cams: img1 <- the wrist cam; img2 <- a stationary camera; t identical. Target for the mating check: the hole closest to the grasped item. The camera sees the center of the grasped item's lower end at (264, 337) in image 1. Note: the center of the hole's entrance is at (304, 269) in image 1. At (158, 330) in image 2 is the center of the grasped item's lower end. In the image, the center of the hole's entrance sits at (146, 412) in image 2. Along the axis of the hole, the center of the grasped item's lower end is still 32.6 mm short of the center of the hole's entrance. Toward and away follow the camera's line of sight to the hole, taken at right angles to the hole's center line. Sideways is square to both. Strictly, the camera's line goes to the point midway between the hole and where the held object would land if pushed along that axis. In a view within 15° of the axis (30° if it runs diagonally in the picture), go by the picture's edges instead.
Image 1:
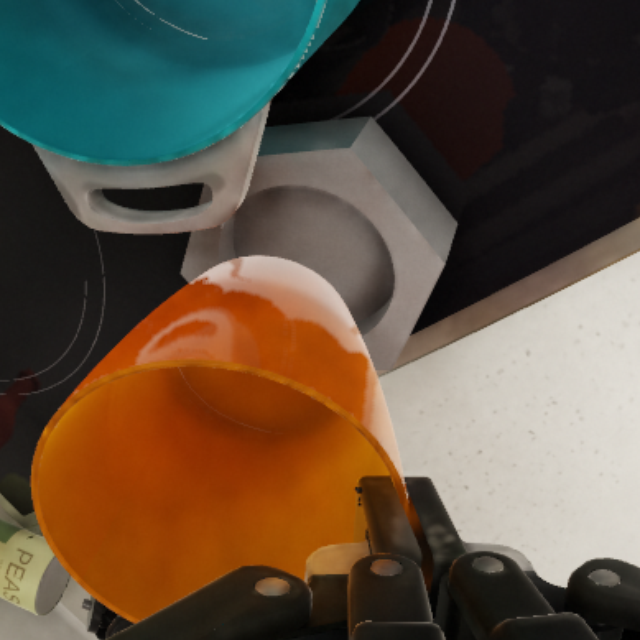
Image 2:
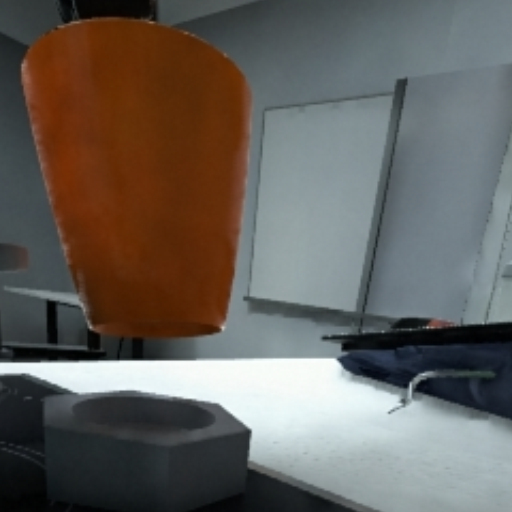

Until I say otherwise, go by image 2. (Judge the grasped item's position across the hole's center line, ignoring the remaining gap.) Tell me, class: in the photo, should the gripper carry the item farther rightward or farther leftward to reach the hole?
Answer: It should carry it farther leftward.
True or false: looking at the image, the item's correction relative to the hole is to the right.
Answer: False
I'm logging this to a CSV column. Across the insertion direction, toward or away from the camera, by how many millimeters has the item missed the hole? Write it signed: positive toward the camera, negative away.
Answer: 1.4
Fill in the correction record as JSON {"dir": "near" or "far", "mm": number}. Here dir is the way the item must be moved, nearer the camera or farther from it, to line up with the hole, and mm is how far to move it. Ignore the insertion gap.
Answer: {"dir": "far", "mm": 1.4}
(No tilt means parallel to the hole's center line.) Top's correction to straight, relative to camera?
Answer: 12° toward the camera.
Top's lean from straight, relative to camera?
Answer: 12° away from the camera.
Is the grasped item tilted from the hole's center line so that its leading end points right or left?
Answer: right
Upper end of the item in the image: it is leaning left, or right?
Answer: left
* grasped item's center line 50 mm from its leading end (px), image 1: (235, 443)
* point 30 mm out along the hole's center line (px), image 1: (272, 322)
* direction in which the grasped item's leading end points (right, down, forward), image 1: [0.17, -0.44, 0.88]
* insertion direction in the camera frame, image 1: [0.37, -0.52, 0.77]
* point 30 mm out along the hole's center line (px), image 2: (149, 336)
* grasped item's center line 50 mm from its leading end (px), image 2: (149, 188)
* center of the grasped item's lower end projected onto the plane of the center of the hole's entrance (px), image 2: (155, 413)
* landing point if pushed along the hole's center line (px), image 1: (300, 279)
